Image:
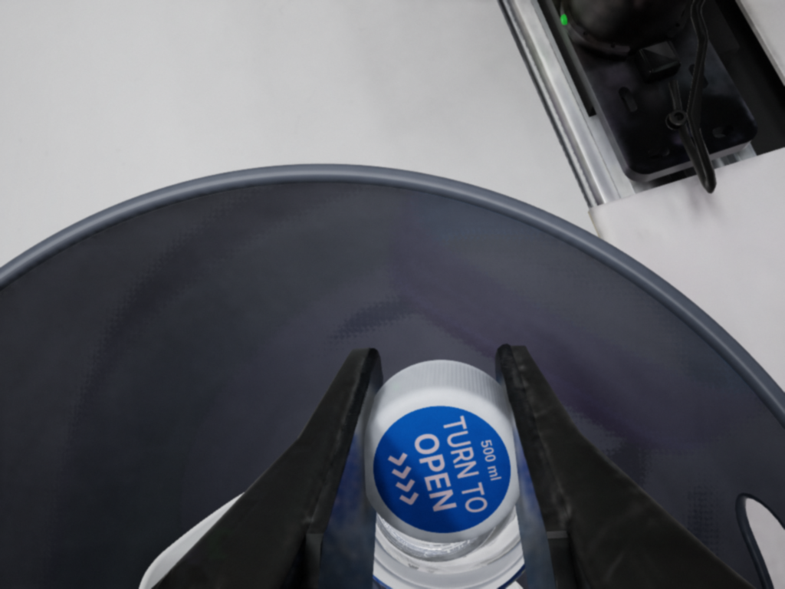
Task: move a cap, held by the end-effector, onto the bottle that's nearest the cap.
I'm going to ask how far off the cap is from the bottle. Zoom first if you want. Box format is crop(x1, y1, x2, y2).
crop(310, 219, 680, 589)
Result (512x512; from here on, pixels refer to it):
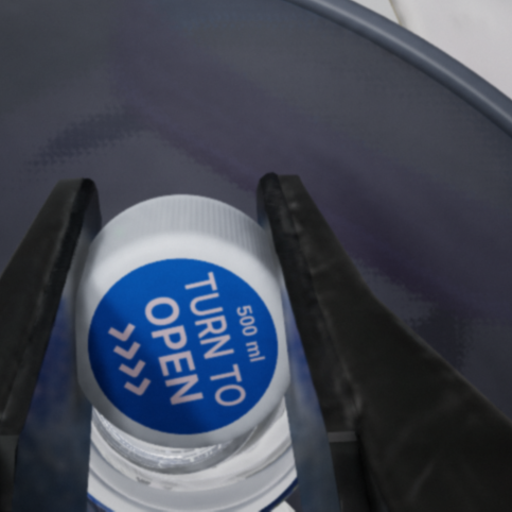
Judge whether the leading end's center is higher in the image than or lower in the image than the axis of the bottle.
higher
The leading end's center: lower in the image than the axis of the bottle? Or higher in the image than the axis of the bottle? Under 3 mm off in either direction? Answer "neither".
higher
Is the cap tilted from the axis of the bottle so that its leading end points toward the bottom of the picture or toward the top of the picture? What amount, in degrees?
27 deg up
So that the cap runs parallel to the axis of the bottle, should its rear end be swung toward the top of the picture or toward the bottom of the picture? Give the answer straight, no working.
up
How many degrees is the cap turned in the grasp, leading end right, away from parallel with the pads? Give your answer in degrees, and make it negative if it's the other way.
0
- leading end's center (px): [182, 296]
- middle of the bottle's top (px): [167, 376]
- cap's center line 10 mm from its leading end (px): [182, 326]
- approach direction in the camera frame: [0.11, 0.27, 0.96]
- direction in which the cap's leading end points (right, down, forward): [0.08, -0.20, 0.98]
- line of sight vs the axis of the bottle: 3 deg
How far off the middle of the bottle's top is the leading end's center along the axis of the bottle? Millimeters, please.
Unclear when looking along the axis: probably 0 to 16 mm. A side view would help.
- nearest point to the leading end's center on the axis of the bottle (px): [163, 377]
